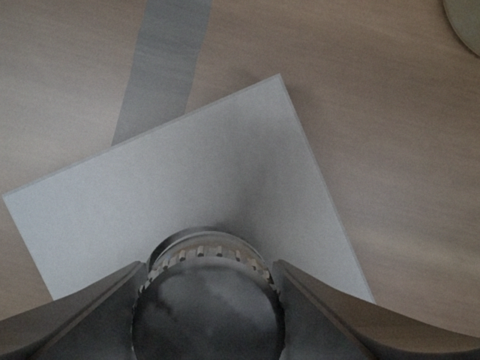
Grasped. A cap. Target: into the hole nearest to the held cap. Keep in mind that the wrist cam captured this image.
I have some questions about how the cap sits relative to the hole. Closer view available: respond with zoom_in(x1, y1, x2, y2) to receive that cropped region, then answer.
zoom_in(130, 130, 360, 360)
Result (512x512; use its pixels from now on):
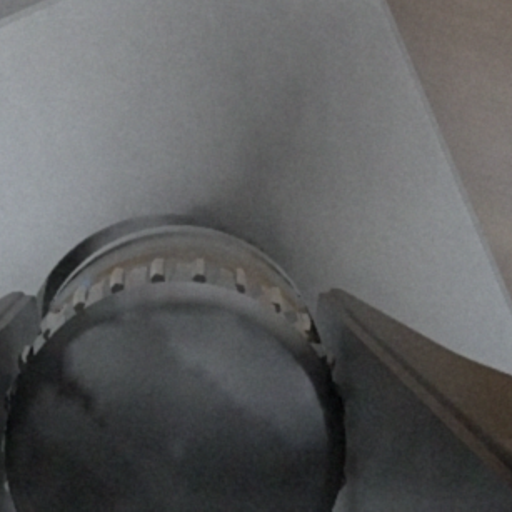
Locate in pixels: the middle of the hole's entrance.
(166, 354)
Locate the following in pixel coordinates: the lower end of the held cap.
(178, 360)
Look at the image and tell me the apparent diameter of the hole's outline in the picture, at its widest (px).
285
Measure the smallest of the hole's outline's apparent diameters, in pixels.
274
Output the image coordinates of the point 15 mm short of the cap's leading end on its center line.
(177, 403)
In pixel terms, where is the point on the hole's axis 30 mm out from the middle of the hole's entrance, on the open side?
(159, 445)
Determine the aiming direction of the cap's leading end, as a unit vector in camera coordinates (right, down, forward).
[-0.05, -0.08, 1.00]
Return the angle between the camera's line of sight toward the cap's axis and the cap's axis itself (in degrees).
17
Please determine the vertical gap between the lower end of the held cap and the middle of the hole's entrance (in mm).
14
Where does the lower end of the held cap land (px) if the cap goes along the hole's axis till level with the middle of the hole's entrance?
(180, 326)
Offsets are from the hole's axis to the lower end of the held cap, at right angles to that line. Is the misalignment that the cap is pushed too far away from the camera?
No
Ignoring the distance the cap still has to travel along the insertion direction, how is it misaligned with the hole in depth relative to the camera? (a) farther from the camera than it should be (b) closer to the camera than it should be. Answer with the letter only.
b
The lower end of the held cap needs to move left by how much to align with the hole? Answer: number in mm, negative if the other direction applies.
2
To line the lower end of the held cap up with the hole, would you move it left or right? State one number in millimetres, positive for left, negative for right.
2
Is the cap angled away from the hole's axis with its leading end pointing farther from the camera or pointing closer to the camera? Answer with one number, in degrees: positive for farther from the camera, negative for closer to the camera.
1
